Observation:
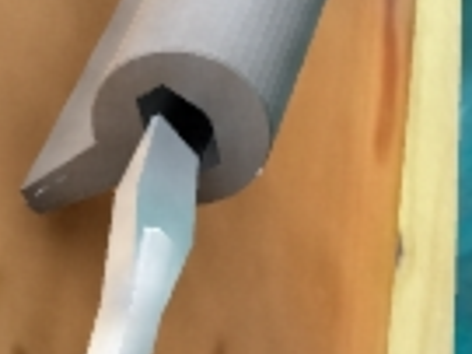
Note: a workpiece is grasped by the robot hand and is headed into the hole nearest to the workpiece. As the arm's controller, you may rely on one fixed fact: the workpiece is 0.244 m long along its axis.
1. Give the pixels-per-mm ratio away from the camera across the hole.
7.8

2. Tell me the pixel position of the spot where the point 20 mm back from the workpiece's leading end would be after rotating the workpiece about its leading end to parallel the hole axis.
(125, 251)

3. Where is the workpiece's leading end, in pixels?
(175, 137)

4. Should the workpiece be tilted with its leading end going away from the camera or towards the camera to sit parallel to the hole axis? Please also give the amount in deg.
away, 6.8°

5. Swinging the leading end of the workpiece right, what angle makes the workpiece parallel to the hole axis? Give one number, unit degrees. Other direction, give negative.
6.5

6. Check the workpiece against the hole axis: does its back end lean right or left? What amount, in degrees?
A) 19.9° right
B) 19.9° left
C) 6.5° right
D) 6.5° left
C

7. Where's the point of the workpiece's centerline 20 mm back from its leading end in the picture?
(139, 275)
